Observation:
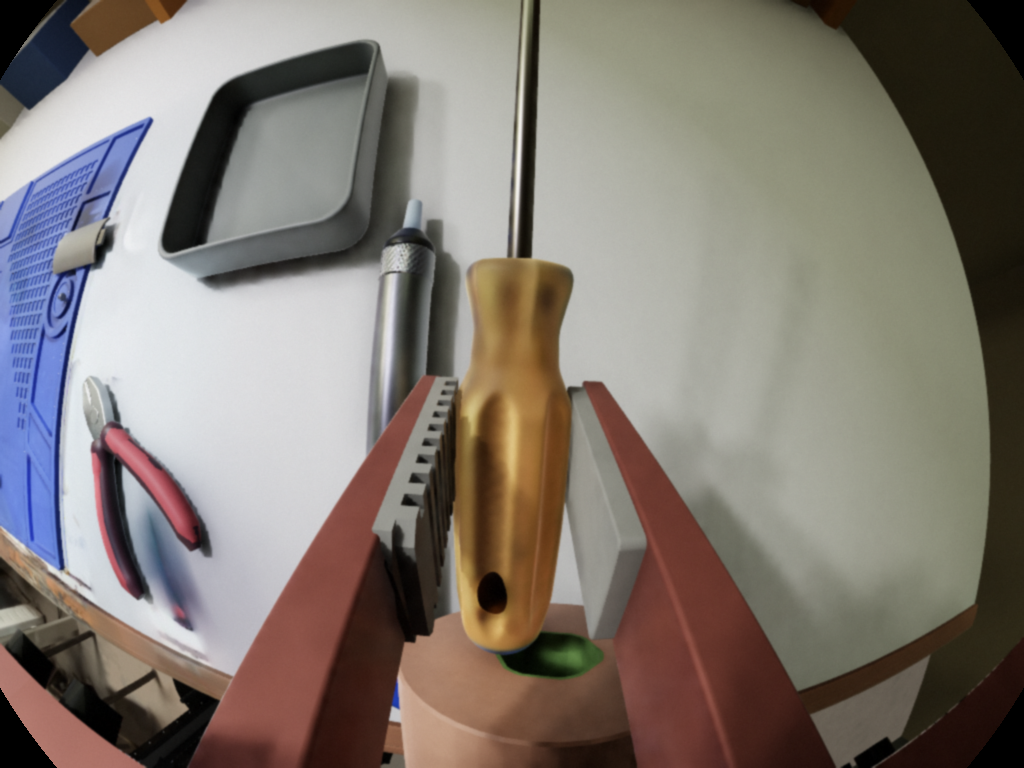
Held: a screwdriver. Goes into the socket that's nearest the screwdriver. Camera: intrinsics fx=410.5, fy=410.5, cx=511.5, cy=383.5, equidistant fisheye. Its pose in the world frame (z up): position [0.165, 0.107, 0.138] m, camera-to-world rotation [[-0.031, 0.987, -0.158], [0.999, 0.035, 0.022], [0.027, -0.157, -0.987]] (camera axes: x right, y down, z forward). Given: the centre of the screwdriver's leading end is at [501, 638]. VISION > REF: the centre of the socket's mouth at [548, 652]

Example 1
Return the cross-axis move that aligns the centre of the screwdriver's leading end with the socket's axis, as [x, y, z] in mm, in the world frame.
[0.0, 10.1, 3.4]
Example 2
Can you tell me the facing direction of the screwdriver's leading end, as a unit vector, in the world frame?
[0.96, -0.01, -0.29]
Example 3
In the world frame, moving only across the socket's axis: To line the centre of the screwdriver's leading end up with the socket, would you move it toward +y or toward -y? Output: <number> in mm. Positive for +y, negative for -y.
10
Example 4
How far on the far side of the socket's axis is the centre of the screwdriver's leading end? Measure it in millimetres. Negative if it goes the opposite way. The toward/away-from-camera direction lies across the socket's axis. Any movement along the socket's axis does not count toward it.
3
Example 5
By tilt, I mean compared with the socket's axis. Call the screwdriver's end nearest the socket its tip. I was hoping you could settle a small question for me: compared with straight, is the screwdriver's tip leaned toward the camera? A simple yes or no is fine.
No
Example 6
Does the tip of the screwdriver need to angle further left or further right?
Further right
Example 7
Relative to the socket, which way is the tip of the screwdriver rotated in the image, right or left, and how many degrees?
Left, 1.7 degrees
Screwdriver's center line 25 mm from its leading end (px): [506, 545]
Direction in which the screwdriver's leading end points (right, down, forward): [-0.05, 0.99, 0.13]
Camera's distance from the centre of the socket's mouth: 9.5 cm
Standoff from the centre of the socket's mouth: 2 mm
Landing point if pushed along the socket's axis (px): [501, 645]
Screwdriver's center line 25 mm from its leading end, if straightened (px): [504, 532]
